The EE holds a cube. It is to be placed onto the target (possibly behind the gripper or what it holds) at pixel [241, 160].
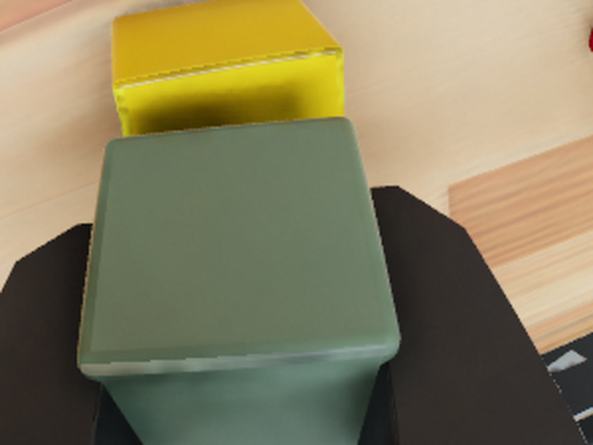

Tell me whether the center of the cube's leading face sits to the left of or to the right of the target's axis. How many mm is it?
left, 2.1 mm
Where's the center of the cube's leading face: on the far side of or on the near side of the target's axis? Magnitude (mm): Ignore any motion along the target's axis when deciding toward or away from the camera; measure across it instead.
far side, 2.3 mm
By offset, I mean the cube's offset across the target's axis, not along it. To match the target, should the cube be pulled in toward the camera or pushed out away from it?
Pulled in
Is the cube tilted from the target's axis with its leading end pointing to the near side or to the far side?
near side
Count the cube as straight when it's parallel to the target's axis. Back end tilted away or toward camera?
away
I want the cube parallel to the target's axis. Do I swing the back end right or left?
right
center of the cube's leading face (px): [239, 205]
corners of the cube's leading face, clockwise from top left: [101, 133], [353, 108], [346, 261], [154, 277]
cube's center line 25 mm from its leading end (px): [246, 385]
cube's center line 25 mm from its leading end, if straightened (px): [282, 351]
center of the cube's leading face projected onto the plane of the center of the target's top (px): [231, 178]
